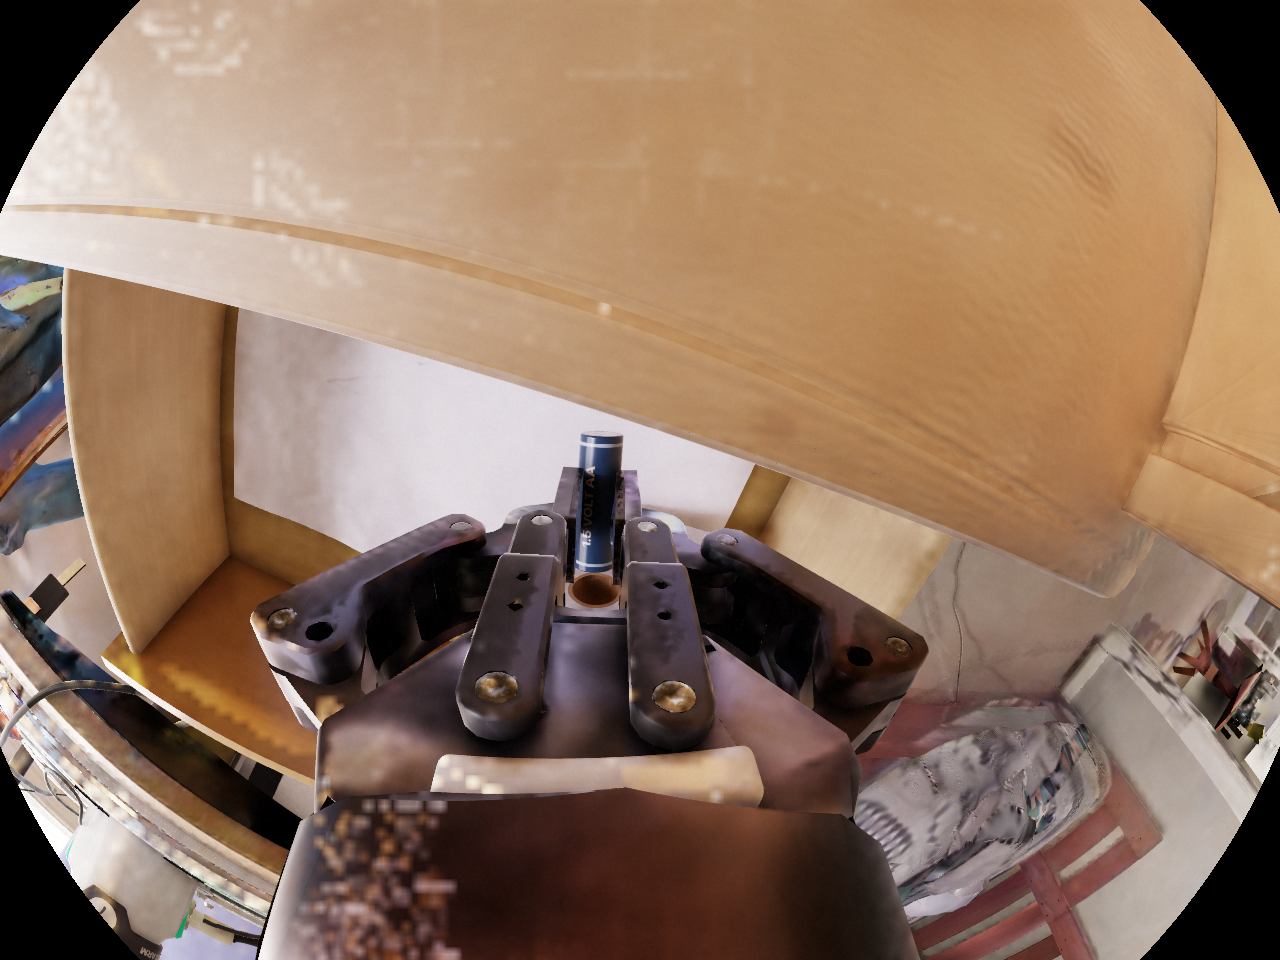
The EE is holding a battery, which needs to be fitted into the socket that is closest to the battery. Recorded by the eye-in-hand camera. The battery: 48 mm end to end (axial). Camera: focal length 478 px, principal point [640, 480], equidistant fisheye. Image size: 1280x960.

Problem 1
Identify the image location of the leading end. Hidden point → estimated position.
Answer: [593, 567]
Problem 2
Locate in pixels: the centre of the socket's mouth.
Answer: [595, 589]
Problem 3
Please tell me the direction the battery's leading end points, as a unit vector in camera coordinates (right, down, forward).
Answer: [-0.08, 0.97, 0.25]
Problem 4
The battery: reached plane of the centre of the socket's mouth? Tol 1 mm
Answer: no
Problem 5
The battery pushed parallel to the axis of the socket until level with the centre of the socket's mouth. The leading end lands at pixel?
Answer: [593, 586]
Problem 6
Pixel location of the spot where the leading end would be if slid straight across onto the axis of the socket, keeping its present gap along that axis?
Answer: [595, 570]
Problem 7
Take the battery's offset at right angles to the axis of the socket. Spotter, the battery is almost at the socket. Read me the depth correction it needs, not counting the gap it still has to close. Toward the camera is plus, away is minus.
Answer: +1.9 mm
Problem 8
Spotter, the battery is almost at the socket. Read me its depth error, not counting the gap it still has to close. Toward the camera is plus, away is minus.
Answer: -1.9 mm
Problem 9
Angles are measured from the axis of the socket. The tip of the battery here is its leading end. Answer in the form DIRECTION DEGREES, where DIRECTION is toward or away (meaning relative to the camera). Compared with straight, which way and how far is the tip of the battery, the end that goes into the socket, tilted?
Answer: toward 10
